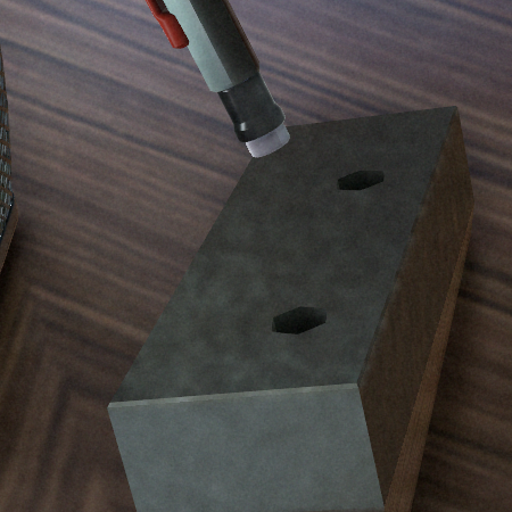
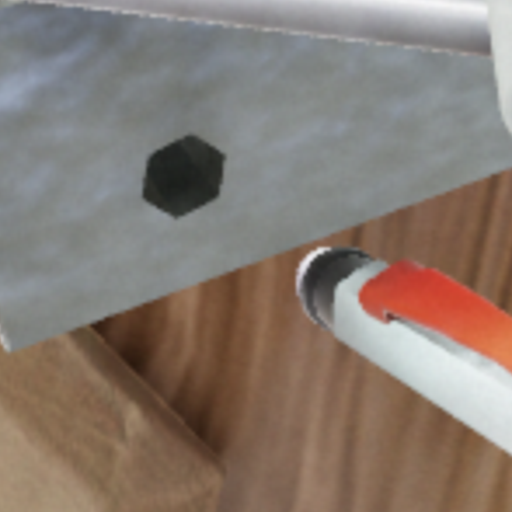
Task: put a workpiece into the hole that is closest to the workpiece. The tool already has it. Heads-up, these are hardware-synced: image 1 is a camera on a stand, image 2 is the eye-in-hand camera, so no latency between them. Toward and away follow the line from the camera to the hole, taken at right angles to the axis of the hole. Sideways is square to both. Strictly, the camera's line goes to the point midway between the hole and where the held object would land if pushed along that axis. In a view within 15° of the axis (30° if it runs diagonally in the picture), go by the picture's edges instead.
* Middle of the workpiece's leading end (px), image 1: (272, 148)
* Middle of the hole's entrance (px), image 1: (299, 320)
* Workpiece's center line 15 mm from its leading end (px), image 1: (226, 59)
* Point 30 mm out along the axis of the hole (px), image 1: (257, 139)
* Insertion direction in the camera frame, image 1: [0.21, 0.88, 0.43]
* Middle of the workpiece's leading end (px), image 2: (326, 279)
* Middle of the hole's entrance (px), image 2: (183, 176)
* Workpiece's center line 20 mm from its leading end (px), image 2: (409, 330)
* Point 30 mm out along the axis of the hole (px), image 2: (285, 319)
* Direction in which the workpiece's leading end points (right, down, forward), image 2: [-0.40, -0.07, 0.91]
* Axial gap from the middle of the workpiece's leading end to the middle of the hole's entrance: 26.2 mm
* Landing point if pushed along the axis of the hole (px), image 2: (234, 159)
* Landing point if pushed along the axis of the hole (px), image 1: (307, 303)
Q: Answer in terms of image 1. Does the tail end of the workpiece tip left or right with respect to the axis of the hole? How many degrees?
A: 14° left
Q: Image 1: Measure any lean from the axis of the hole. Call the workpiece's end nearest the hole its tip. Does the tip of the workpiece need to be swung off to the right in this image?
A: No.
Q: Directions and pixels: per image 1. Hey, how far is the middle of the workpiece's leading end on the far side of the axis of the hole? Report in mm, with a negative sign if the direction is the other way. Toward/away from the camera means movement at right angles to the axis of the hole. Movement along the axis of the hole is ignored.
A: +5.3
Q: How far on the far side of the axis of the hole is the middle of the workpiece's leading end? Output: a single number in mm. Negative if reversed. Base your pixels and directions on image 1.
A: +5.3
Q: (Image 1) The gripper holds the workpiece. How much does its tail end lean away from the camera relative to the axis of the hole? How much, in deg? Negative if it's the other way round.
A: +8
